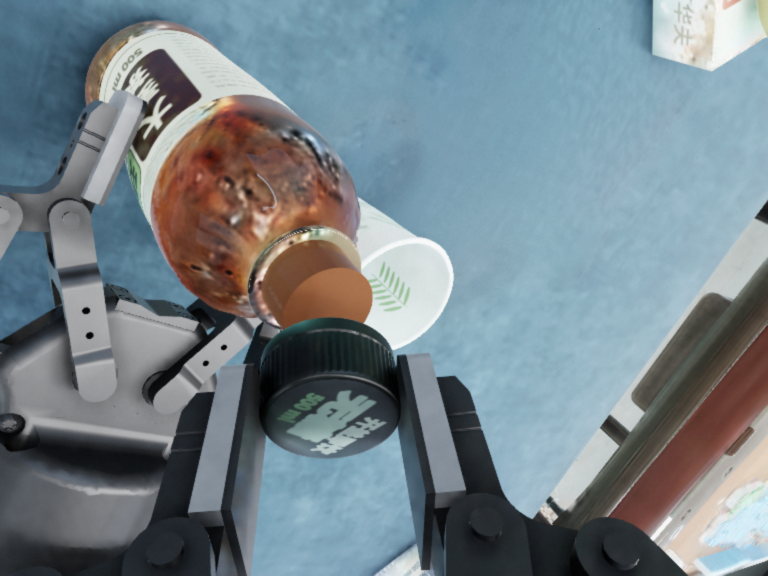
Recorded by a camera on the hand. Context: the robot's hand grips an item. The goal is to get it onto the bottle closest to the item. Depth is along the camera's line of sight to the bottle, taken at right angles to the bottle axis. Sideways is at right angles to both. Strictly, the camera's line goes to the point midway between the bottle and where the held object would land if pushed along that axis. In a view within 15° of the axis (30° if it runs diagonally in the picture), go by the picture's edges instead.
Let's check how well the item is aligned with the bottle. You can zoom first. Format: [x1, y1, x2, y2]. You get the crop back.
[200, 220, 490, 510]
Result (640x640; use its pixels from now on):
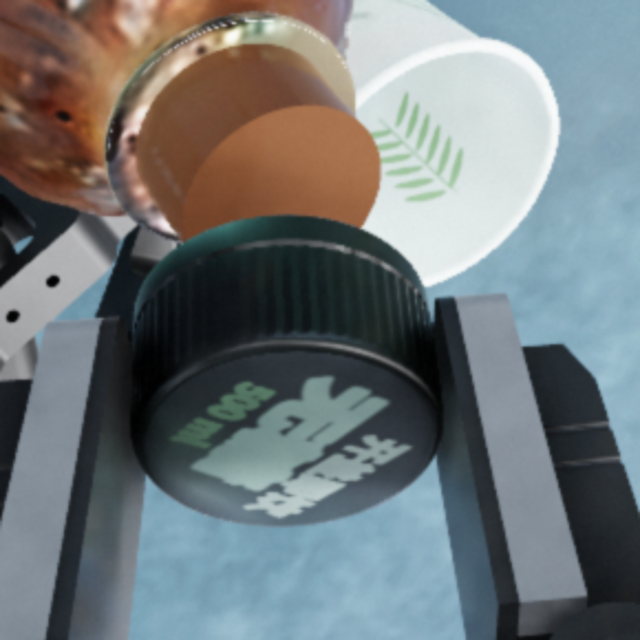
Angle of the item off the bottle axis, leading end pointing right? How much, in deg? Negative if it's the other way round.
22
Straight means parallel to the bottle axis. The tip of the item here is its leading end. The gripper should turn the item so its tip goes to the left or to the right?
So the tip goes to the left.
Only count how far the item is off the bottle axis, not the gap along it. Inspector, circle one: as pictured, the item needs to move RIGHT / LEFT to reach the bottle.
Right
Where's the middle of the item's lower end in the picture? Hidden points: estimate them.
(283, 318)
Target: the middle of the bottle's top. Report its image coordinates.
(285, 199)
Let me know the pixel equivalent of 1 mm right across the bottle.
8.7
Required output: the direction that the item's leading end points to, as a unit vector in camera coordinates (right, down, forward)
[-0.09, -0.66, 0.75]
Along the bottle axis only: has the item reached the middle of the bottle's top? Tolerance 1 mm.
No
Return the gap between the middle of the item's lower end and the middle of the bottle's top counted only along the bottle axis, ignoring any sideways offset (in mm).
16 mm
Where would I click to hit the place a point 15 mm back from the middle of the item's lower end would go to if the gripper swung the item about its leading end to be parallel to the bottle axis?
(343, 413)
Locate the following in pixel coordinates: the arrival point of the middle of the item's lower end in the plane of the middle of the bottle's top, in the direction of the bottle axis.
(227, 229)
